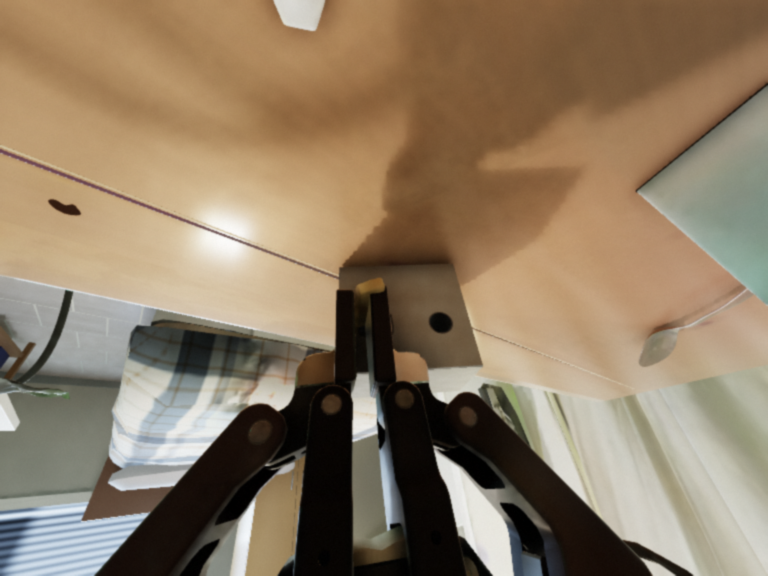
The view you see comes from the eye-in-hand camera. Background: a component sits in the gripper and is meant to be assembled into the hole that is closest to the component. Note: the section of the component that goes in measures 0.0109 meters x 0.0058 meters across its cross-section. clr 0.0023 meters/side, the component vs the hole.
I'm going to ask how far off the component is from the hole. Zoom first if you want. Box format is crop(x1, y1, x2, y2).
crop(300, 280, 410, 390)
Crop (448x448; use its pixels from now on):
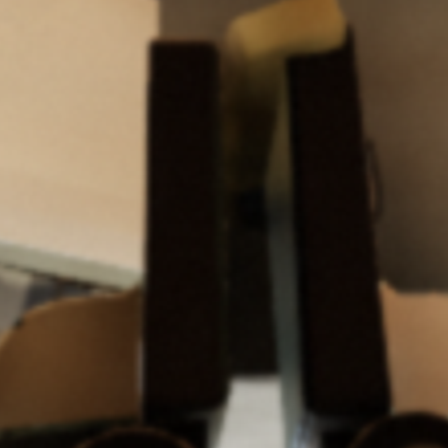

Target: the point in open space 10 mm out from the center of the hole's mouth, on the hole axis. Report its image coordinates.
(306, 141)

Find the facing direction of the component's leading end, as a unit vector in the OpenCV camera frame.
[-0.15, 0.63, 0.76]

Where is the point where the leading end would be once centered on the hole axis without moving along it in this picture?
(305, 178)

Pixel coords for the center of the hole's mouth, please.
(305, 185)

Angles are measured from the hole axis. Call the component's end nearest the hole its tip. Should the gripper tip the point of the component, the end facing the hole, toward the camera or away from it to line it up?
Away from it

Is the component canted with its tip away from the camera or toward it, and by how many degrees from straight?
Tip toward the camera, 4°

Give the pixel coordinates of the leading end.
(261, 172)

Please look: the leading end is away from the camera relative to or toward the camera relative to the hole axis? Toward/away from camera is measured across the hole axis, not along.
away

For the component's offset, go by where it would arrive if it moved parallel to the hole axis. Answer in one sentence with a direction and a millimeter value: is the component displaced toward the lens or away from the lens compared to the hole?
It is displaced 0.9 mm away from the lens.

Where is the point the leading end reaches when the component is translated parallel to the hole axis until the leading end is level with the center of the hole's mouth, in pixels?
(261, 179)

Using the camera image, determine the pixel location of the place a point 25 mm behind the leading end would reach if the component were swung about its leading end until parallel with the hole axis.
(256, 44)

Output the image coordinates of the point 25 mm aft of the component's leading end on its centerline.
(287, 31)

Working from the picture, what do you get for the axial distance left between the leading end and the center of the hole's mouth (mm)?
1.7 mm

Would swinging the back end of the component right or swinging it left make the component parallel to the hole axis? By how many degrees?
left, 7°

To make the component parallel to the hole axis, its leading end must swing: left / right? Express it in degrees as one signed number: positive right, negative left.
7

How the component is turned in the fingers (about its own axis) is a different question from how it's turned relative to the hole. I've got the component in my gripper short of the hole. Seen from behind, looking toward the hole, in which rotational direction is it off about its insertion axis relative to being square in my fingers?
Counter-clockwise

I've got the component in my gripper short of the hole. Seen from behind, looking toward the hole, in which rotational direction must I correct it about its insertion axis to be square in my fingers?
Clockwise

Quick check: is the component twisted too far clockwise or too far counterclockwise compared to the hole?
counterclockwise

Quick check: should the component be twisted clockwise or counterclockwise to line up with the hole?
clockwise

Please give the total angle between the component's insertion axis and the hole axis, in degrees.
8°
